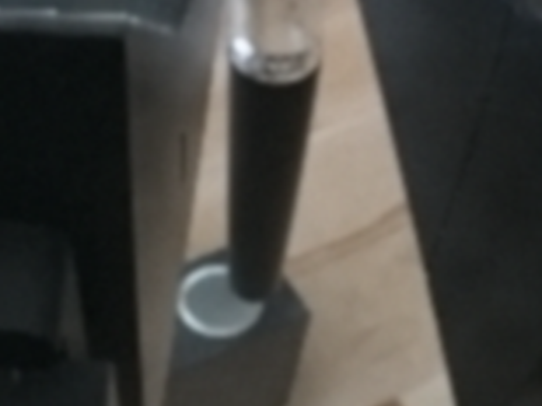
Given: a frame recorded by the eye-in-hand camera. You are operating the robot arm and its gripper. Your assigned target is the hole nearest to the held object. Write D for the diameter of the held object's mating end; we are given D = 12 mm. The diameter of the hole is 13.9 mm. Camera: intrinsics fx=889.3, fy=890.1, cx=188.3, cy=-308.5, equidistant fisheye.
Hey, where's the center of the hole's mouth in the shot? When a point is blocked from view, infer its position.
[220, 300]

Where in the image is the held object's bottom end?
[252, 291]

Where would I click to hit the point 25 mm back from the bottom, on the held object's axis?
[259, 228]

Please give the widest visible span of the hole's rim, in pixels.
70 px

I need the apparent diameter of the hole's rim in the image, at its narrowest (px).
57 px

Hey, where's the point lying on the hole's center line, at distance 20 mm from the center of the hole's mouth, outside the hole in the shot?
[224, 251]

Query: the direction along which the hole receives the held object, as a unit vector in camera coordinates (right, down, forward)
[-0.01, 0.92, 0.38]

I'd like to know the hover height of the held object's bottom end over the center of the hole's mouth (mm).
2 mm

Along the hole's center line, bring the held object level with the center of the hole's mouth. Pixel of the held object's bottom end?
[251, 295]

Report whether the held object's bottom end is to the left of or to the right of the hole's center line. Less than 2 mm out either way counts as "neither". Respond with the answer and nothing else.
Right

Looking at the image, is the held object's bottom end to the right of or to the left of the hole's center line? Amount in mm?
Right, 6 mm
